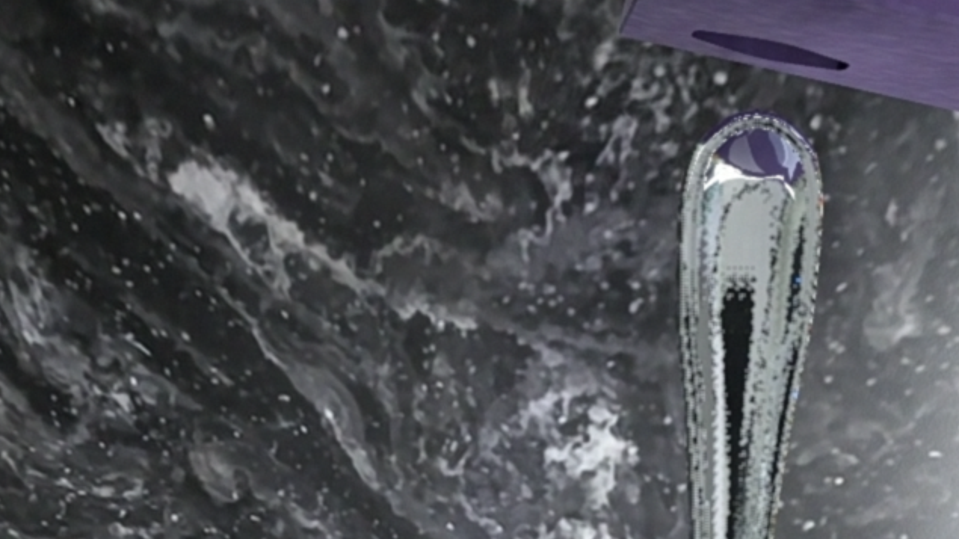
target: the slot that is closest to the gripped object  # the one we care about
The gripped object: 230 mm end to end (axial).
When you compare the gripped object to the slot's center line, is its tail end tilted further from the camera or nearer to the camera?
Nearer
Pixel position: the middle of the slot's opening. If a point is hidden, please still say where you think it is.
(770, 50)
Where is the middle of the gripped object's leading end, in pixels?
(755, 111)
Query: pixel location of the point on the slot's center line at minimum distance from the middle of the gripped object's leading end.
(754, 113)
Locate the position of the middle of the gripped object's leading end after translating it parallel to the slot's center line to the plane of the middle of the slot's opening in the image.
(770, 47)
